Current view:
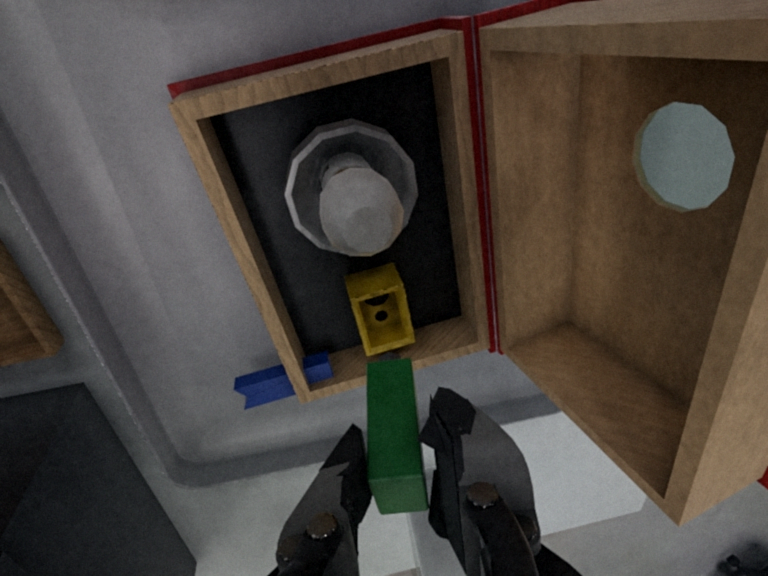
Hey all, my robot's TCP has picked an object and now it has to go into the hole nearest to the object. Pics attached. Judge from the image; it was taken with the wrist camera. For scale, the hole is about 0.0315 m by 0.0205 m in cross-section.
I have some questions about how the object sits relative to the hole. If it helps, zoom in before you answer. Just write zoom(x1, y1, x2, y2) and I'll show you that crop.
zoom(200, 200, 540, 540)
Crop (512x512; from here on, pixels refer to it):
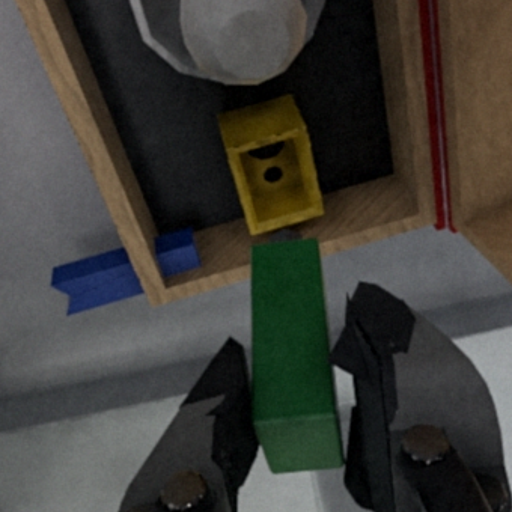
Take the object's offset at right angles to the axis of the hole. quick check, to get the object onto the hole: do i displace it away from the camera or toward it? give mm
away from the camera, 2 mm
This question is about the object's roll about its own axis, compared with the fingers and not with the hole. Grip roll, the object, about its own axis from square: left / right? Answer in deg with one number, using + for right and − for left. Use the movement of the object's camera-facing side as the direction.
1
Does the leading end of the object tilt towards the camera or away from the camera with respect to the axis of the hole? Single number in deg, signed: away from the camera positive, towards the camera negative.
-8
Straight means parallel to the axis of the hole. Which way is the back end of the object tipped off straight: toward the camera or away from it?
The back end is tipped away from the camera.
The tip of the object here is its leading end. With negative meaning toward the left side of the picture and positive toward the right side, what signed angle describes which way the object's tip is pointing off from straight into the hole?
+11°
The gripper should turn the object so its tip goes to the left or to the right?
So the tip goes to the left.
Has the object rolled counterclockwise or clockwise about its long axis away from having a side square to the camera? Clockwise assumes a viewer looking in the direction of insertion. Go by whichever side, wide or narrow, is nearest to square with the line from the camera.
counterclockwise
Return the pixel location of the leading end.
[288, 251]
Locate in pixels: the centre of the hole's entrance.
[277, 183]
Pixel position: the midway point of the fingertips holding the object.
[295, 357]
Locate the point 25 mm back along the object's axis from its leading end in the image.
[293, 326]
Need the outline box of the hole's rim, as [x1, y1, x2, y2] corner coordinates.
[234, 134, 317, 229]
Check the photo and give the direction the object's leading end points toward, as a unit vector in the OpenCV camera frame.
[-0.04, -0.67, 0.74]
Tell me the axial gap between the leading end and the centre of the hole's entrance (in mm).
34
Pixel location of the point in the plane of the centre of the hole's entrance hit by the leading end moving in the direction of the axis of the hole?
[266, 183]
